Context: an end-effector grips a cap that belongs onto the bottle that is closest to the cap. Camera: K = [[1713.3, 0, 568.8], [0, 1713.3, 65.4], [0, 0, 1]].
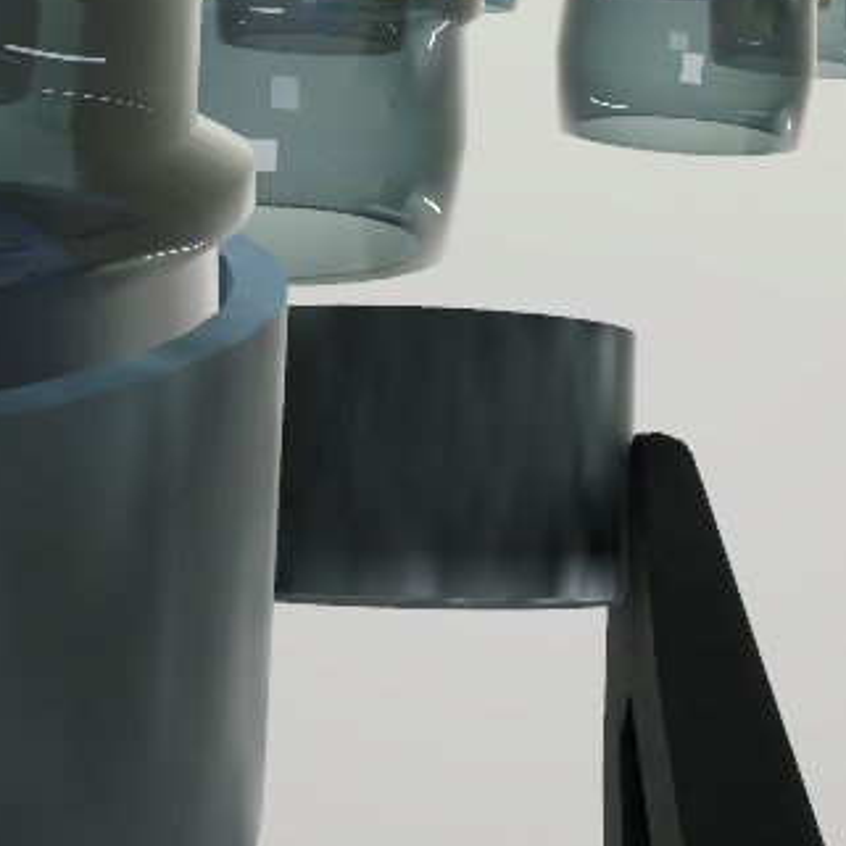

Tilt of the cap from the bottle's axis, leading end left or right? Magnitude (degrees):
1° right

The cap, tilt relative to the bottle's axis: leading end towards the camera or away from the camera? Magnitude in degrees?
21° away

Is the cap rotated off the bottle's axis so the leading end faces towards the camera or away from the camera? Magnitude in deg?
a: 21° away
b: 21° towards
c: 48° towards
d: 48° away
a
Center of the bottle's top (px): (267, 238)
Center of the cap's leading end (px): (426, 328)
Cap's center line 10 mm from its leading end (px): (418, 482)
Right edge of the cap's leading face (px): (633, 337)
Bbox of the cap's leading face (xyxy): [214, 304, 634, 347]
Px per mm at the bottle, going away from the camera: 3.6
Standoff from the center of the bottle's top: 5.5 mm
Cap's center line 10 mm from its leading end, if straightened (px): (417, 472)
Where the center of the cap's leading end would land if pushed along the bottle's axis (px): (430, 247)
